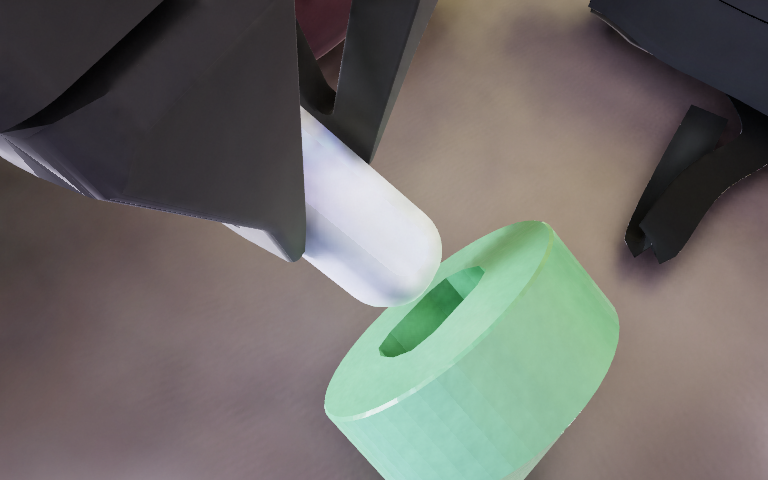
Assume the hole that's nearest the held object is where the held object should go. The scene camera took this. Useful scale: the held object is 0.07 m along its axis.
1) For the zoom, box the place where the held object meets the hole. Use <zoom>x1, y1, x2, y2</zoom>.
<zoom>270, 130, 570, 430</zoom>
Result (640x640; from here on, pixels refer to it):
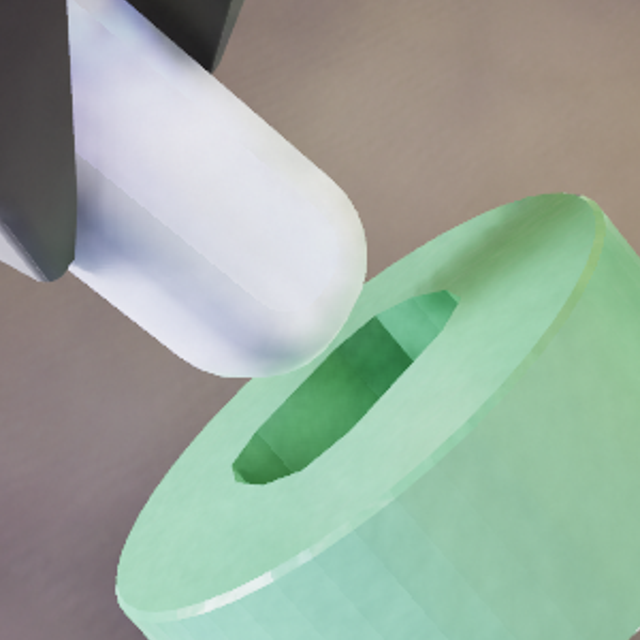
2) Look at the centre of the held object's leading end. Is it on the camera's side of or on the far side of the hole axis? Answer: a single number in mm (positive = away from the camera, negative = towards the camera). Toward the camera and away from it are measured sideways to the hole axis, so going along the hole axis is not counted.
2
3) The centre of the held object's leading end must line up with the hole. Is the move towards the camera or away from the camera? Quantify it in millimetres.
2 mm towards
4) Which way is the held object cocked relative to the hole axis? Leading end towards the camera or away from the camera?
away
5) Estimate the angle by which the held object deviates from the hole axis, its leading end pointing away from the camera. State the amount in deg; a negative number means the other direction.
7
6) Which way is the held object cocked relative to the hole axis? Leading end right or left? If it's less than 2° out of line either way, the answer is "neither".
right
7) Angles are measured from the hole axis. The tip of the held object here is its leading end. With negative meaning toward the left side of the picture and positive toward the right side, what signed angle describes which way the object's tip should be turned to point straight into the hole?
-10°
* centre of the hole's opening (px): [342, 384]
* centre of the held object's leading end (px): [329, 328]
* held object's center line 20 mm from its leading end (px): [182, 207]
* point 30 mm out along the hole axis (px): [151, 158]
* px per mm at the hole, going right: 9.8
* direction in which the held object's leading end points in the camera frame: [0.75, 0.62, 0.24]
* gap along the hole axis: 5 mm
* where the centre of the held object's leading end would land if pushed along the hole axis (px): [358, 362]
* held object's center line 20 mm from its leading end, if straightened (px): [205, 180]
